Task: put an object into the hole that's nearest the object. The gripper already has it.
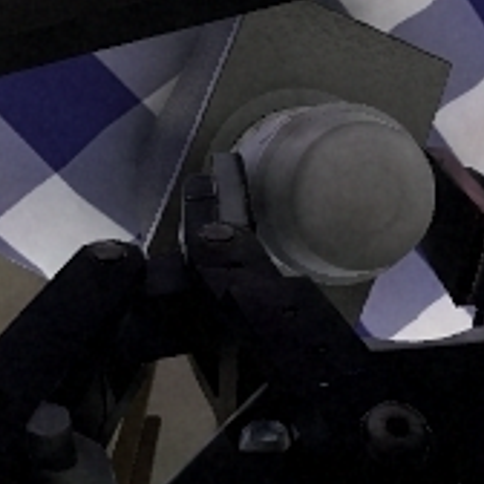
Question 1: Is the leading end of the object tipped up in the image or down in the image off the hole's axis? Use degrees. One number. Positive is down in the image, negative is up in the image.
1
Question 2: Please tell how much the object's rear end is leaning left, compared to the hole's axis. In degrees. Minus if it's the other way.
5
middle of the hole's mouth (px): (299, 186)
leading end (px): (303, 188)
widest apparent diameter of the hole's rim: 159 px
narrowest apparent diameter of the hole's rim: 152 px
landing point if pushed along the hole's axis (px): (292, 187)
